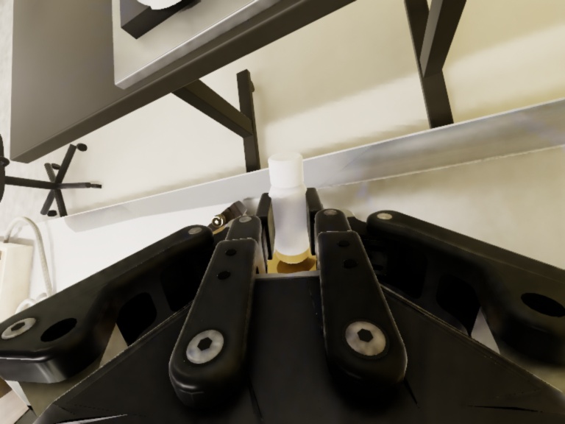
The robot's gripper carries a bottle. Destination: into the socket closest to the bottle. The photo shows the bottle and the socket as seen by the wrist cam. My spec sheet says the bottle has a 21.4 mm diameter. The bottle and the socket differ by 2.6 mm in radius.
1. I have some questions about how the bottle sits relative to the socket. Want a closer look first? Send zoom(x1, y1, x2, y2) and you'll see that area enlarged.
zoom(180, 140, 360, 320)
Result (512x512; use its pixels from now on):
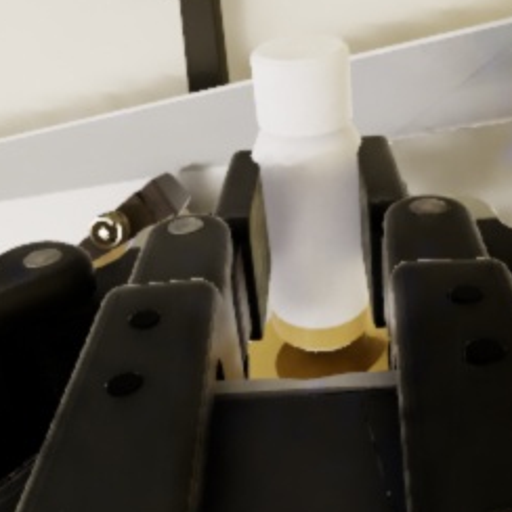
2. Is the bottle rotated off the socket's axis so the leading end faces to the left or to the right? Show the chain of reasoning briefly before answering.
Leading end at (321, 323)
50 mm back along its center line: (304, 115)
If it were straight, that would be at (239, 122)
The difference has a component of 62.2 px to the right
At about 5.26 px/mm, that's 62.2 / 5.26 = 11.8 mm
Its back end leans asin(11.8 / 50) = 14° that way, so its leading end points to the left
So: Left
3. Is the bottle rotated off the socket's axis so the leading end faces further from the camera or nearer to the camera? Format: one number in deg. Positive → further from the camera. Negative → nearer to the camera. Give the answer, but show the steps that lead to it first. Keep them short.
If it were straight, the bottle would be seen about 56° from end-on
It's seen about 50° from end-on
Its back end leans 56 - 50 = 6° nearer to the camera, so its leading end points further from the camera
So: 6
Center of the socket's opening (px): (330, 348)
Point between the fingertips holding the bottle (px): (312, 188)
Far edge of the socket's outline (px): (318, 317)
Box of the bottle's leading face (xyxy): [275, 295, 368, 355]
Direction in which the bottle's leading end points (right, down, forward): [0.09, 0.87, 0.49]
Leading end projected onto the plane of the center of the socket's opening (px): (331, 348)
